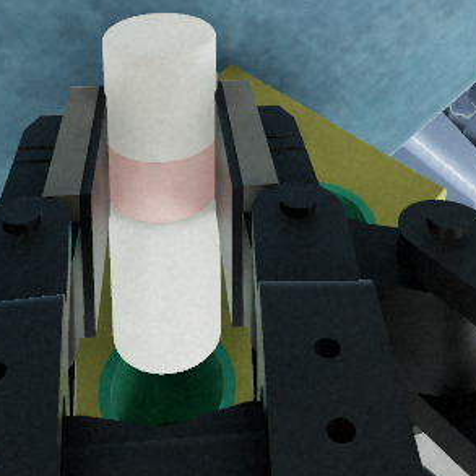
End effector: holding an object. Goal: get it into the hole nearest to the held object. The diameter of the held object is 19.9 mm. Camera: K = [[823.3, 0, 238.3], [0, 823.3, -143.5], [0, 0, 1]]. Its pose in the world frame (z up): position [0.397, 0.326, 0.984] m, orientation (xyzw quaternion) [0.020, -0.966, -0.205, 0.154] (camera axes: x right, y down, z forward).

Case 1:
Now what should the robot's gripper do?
Tilt the object's rear end 14 degrees towards the camera, pivoting on its leading end. Then slide it straight in.

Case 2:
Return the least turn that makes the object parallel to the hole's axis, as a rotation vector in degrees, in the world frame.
[-14, -1, 3]

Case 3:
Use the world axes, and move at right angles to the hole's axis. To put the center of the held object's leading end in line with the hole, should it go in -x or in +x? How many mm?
0 mm

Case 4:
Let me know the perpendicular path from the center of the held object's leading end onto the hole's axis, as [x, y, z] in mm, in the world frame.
[0.4, 0.0, 0.1]

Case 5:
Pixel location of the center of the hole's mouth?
(167, 384)

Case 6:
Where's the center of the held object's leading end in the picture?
(167, 334)

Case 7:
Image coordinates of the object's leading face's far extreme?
(165, 296)

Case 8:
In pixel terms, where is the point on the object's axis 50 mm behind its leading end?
(160, 86)

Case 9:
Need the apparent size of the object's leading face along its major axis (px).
108 px

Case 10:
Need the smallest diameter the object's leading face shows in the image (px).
80 px

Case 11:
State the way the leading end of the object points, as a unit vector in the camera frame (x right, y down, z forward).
[0.01, 0.98, 0.19]

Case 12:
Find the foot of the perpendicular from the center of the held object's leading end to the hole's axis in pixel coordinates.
(165, 335)

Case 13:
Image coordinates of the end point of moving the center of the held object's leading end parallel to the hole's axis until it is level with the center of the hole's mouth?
(169, 383)
